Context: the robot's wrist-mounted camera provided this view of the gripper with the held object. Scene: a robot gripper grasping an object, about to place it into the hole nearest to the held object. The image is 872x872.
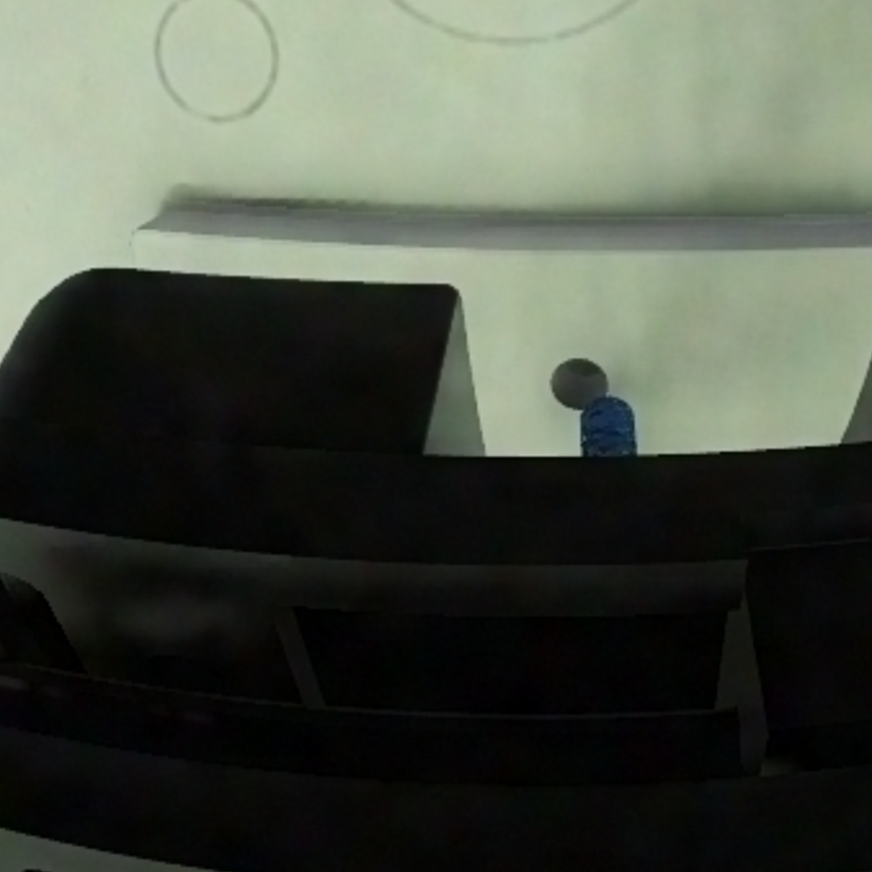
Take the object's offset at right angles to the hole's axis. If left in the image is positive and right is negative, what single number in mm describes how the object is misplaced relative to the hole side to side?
-5 mm

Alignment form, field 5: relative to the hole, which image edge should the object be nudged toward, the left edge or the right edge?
Left edge

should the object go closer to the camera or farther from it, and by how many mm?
closer to the camera, 2 mm

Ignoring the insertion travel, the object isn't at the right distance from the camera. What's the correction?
Bring it closer to the camera.

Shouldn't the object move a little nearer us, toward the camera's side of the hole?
Yes

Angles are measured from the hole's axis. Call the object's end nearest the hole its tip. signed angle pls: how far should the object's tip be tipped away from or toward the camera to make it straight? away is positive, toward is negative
+5°

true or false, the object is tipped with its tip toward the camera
true

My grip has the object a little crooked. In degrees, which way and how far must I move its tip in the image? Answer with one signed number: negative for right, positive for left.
-5°

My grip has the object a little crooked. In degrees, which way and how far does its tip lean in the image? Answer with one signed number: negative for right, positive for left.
5°
